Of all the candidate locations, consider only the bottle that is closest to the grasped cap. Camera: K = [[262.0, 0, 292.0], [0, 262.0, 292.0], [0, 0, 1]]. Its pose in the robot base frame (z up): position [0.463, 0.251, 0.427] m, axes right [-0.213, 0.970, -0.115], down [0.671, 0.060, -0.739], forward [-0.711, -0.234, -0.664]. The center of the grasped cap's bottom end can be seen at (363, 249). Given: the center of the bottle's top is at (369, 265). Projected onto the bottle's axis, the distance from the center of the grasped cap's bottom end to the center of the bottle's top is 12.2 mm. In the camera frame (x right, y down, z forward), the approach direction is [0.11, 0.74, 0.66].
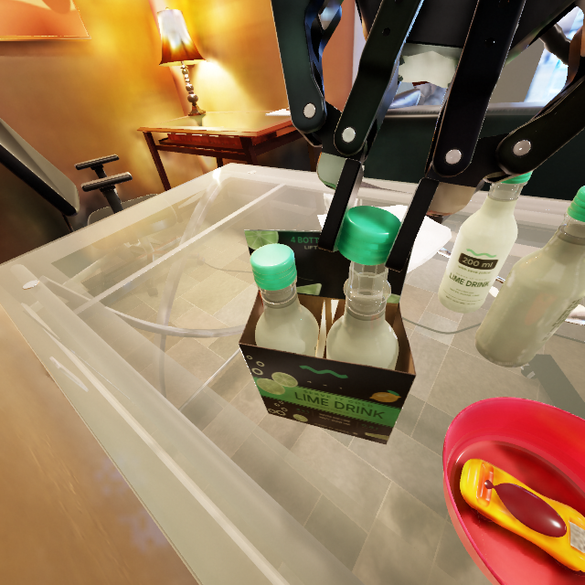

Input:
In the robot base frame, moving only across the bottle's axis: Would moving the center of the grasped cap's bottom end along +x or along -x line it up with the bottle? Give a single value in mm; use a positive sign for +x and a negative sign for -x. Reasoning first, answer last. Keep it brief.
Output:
Move right ≈ 3.6 mm, along [0.04, 1.00, 0.00]
Move to the far side ≈ 3.8 mm, along [-1.00, 0.04, 0.00]
x: 3.6 × 0.04 + 3.8 × -1.0 = -3.7 mm
Final answer: -3.7

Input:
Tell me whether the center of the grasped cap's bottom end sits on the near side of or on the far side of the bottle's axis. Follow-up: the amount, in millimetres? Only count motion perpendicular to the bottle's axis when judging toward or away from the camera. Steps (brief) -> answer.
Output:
Bottom at (363, 249), bottle at (369, 265)
Gap along the axis ≈ 12.2 mm
Pushed straight on, it lands at (361, 269)
Its miss has a component of 4.4 px to the near side
Scale that way ≈ 1.17 px/mm
Offset = 4.4 / 1.17 = 3.8 mm
Final answer: near side, 3.8 mm

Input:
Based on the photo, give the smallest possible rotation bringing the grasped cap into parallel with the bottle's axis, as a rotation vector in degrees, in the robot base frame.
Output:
[12, 0, 0]

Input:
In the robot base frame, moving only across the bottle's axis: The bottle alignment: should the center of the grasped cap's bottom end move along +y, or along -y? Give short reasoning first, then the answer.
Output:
Move right ≈ 3.6 mm, along [0.04, 1.00, 0.00]
Move to the far side ≈ 3.8 mm, along [-1.00, 0.04, 0.00]
y: 3.6 × 1.0 + 3.8 × 0.04 = 3.8 mm
Final answer: +y

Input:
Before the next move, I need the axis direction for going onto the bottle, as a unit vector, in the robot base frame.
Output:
[0.00, 0.00, -1.00]
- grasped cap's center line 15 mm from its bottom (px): (372, 221)
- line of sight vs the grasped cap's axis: 58°
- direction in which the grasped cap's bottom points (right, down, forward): [-0.09, 0.71, 0.70]
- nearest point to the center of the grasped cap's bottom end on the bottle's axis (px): (371, 245)
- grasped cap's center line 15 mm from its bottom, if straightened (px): (365, 221)
